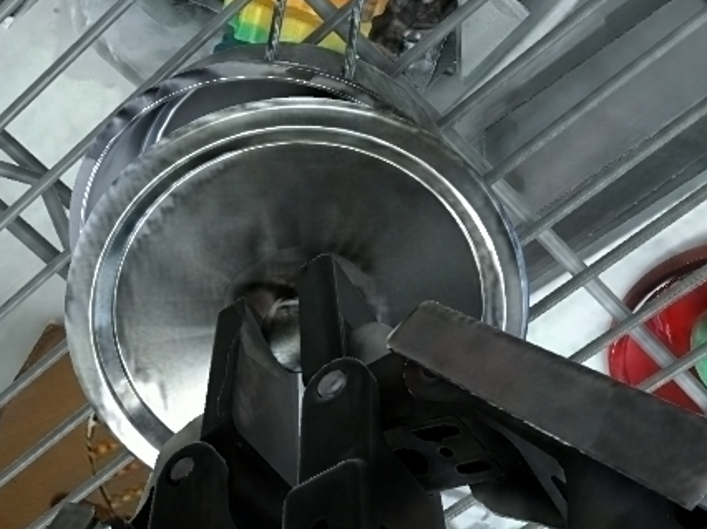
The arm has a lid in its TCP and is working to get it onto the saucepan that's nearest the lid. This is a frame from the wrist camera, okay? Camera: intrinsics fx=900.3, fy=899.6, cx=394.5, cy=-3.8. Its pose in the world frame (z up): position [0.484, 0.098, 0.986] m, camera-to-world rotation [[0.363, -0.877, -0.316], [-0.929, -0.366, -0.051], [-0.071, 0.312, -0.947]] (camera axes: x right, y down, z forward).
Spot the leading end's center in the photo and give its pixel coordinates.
(301, 313)
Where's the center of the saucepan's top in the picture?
(270, 256)
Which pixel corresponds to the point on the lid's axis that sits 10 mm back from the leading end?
(299, 340)
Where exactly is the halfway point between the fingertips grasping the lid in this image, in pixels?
(294, 314)
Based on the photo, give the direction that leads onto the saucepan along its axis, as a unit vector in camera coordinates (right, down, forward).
[0.07, -0.31, 0.95]
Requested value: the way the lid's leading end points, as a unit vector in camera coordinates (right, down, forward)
[-0.06, -0.21, 0.97]
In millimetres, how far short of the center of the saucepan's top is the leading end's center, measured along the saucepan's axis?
19.0 mm
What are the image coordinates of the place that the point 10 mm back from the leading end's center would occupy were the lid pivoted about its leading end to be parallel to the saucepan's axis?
(293, 344)
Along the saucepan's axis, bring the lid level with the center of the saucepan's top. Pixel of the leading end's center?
(314, 262)
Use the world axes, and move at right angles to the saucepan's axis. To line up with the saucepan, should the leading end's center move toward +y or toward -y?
+y
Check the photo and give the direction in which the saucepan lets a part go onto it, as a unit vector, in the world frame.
[0.00, 0.00, -1.00]
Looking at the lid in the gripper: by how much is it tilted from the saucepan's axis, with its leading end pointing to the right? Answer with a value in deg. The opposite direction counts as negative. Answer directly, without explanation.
-5.7
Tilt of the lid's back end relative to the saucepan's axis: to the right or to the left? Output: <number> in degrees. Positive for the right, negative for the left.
+5.7
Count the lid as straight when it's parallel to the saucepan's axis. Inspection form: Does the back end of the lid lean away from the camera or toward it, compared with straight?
The back end leans 7.8° toward the camera.
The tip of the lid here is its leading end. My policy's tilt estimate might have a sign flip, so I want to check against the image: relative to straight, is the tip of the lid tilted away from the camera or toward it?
The tip is tilted away from the camera.
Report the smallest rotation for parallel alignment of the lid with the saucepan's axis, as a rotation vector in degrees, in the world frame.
[-5, -8, 0]
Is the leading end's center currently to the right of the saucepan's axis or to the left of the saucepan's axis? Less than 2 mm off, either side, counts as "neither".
right
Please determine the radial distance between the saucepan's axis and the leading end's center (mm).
10.7 mm
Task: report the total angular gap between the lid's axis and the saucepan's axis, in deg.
9.7°
